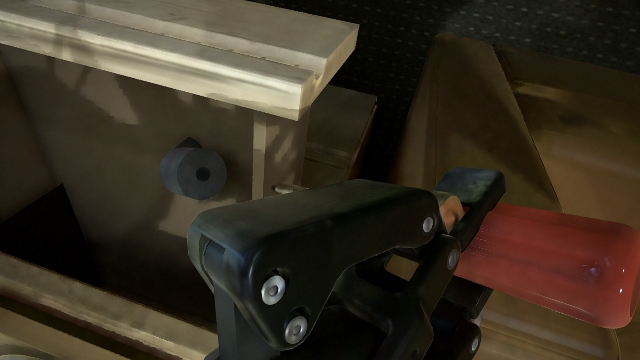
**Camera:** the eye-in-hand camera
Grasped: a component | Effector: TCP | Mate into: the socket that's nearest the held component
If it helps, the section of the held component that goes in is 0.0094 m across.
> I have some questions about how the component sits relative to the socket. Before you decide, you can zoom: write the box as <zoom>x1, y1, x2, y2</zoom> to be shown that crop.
<zoom>160, 90, 320, 250</zoom>
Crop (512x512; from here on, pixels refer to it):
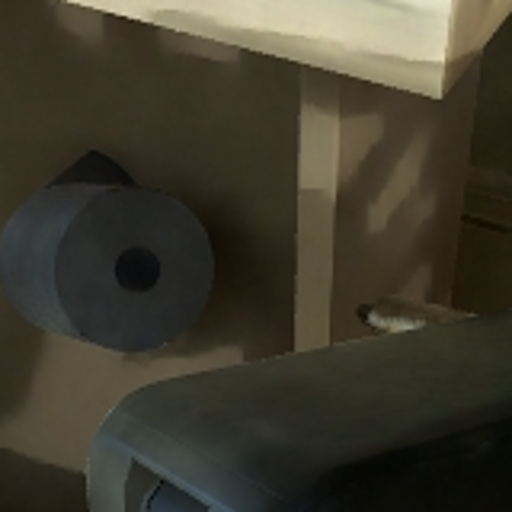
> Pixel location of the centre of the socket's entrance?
[137, 269]
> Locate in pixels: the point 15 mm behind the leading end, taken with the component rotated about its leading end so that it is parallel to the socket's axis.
[400, 316]
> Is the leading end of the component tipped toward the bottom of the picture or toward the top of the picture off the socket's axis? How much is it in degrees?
up, 3 degrees
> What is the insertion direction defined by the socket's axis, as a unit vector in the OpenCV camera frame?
[-0.67, -0.08, 0.74]
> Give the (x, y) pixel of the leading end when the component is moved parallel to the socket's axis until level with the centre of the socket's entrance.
[157, 275]
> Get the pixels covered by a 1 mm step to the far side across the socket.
3.6
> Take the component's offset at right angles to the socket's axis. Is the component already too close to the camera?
No
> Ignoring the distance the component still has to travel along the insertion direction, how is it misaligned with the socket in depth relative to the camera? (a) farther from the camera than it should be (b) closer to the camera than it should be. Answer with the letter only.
a
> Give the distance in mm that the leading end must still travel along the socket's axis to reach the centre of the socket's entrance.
96.1 mm
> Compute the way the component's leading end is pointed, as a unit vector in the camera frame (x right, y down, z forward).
[-0.66, -0.13, 0.74]
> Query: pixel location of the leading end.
[357, 309]
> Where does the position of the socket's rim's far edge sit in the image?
[159, 273]
